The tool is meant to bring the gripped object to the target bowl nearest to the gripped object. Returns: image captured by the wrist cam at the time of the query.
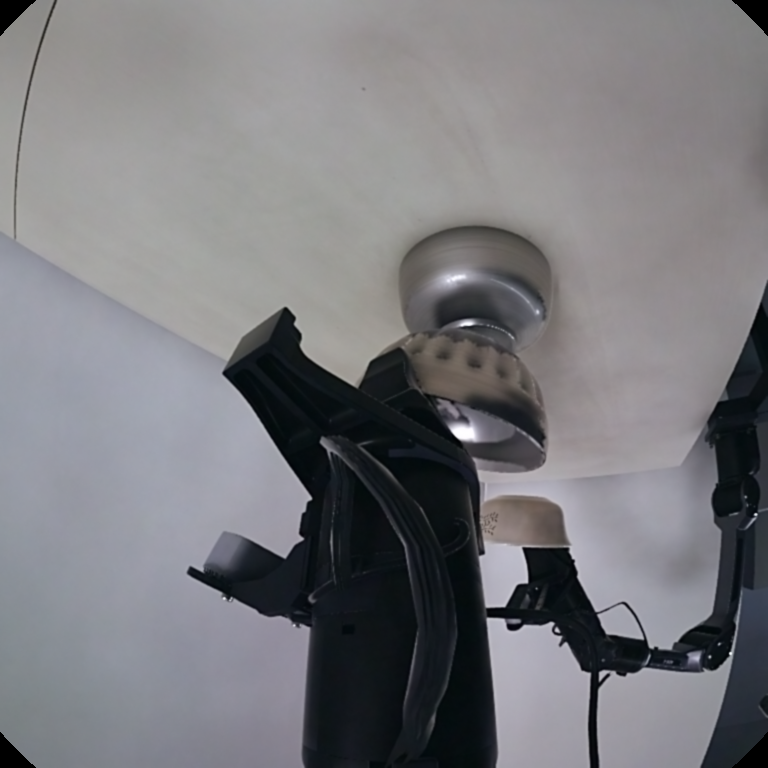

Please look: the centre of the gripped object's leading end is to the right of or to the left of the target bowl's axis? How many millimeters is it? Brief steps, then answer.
Leading end at (469, 355), target bowl at (476, 347)
Gap along the axis ≈ 16.9 mm
Pushed straight on, it lands at (469, 335)
Its miss has a component of 6.7 px left
Scale that way ≈ 1.27 px/mm
Offset = 6.7 / 1.27 = 5.3 mm
So: 5.3 mm left
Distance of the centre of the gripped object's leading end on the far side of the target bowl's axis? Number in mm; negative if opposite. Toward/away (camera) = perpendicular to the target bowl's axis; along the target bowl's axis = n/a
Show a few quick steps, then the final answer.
Leading end at (469, 355), target bowl at (476, 347)
Gap along the axis ≈ 16.9 mm
Pushed straight on, it lands at (469, 335)
Its miss has a component of 12.2 px to the near side
Scale that way ≈ 0.67 px/mm
Offset = 12.2 / 0.67 = 18.2 mm
So: -18.2
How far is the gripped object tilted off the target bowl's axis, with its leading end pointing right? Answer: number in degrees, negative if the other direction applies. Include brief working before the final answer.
Leading end at (469, 355)
50 mm back along its center line: (450, 416)
If it were straight, that would be at (467, 419)
The difference has a component of 16.9 px left
At about 1.46 px/mm, that's 16.9 / 1.46 = 11.6 mm
Its back end leans asin(11.6 / 50) = 13° that way, so its leading end points right
So: 13
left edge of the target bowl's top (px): (435, 347)
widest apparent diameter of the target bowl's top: 81 px
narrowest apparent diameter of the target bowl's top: 42 px
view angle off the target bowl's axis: 59°
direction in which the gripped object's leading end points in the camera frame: [0.35, -0.87, 0.36]
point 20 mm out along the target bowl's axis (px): (476, 370)
